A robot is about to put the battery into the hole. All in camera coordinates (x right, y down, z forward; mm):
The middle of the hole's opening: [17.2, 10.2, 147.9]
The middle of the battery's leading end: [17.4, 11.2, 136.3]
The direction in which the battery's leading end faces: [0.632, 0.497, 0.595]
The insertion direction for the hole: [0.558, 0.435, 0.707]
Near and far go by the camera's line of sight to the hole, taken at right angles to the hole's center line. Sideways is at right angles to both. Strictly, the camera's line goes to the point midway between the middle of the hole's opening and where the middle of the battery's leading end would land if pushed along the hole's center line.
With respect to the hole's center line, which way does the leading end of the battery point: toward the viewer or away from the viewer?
toward
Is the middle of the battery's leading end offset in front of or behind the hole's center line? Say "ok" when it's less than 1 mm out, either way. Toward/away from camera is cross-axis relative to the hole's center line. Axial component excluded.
in front
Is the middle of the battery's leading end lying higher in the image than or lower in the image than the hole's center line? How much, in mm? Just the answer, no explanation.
0 mm
